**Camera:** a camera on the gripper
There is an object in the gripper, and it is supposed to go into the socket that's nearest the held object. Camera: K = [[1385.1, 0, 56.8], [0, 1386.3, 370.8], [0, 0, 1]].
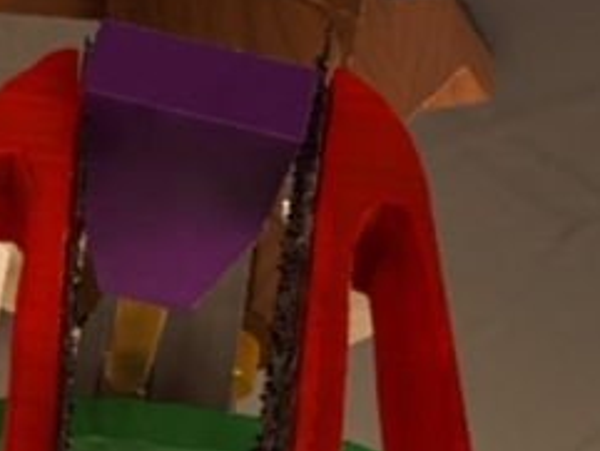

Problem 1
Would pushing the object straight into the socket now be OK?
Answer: No. Tilt the object's tail end 5° left and 2° away from the camera, pivoting on its leading end. Twist it 5° counterclockwise, as seen from its tail end. Then push it straight in.

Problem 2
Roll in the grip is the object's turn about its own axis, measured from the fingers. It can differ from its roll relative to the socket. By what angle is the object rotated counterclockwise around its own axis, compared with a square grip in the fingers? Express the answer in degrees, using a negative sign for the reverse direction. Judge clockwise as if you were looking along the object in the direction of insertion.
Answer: -8

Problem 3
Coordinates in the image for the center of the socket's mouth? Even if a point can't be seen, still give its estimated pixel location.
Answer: [124, 380]

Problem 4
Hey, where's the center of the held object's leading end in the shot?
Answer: [126, 373]

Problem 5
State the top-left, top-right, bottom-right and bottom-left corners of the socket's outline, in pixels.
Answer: [104, 355], [151, 361], [144, 406], [97, 399]

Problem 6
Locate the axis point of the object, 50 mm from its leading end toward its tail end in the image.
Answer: [166, 212]

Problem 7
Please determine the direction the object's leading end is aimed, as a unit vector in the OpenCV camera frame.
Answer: [-0.02, 0.28, 0.96]

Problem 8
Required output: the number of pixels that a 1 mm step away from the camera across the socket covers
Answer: 7.7

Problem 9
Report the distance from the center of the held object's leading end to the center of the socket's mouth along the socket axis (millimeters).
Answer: 4 mm

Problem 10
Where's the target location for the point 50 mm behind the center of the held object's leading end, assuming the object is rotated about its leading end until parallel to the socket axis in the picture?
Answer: [116, 194]

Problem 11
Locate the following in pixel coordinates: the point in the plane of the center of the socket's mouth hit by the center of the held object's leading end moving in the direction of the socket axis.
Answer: [126, 382]
